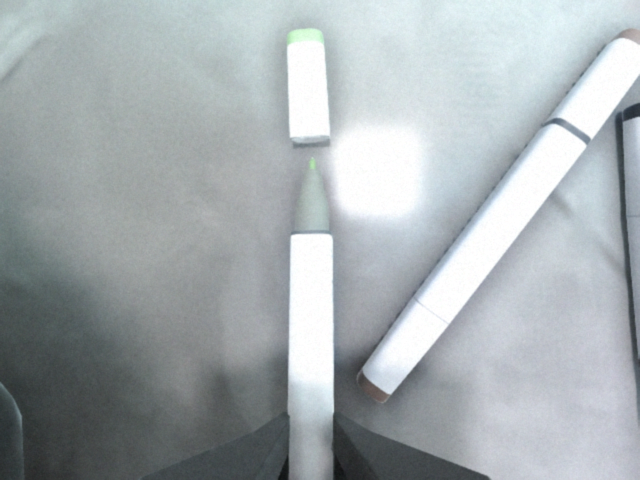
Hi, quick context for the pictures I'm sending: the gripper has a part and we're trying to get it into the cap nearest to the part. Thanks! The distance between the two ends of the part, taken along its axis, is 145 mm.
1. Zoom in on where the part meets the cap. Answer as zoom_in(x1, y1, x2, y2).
zoom_in(250, 110, 370, 230)
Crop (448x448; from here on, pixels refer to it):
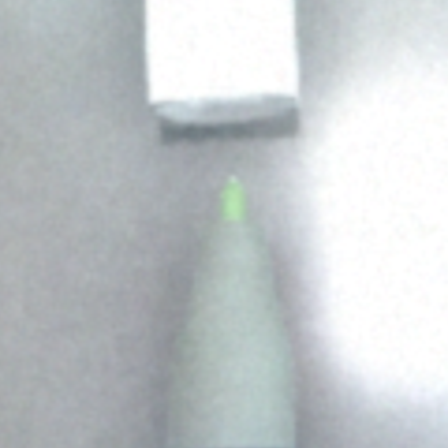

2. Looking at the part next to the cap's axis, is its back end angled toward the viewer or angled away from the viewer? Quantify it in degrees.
15.5° toward
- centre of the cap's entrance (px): (225, 111)
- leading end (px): (233, 175)
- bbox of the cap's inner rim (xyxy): [162, 98, 289, 123]
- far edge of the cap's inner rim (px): (226, 123)
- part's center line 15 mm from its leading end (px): (232, 319)
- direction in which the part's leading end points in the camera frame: [0.00, -0.98, 0.22]
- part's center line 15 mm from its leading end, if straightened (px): (241, 327)
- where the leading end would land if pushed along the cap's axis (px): (230, 112)
